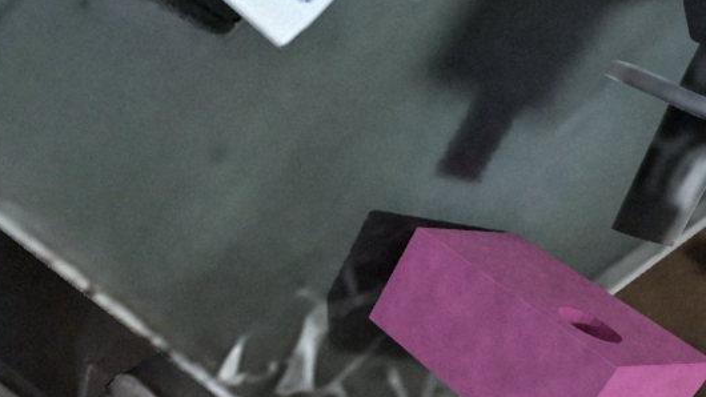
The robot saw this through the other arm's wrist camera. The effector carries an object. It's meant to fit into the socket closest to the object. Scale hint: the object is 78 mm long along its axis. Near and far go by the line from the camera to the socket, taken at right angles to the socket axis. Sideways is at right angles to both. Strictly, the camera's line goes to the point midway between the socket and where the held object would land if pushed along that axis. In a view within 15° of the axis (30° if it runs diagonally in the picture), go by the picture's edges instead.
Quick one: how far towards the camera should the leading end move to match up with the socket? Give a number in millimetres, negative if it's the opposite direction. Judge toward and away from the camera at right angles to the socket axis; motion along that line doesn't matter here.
-1.4
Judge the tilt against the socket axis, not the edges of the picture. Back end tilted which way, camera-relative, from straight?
Away from the camera.
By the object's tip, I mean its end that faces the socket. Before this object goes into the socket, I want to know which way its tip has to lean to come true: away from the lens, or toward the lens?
Away from the lens
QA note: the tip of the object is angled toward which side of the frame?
Right
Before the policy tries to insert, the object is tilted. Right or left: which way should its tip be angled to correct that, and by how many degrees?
Left, 7.2 degrees
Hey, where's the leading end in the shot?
[641, 237]
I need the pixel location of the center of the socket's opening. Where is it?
[590, 324]
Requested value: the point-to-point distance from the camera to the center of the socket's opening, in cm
33.2 cm
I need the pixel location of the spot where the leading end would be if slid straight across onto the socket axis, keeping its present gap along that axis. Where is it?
[647, 239]
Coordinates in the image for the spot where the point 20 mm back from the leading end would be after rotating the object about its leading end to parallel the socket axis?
[683, 175]
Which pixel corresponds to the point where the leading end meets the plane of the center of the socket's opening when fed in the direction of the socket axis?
[584, 323]
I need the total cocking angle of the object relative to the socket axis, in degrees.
9.9
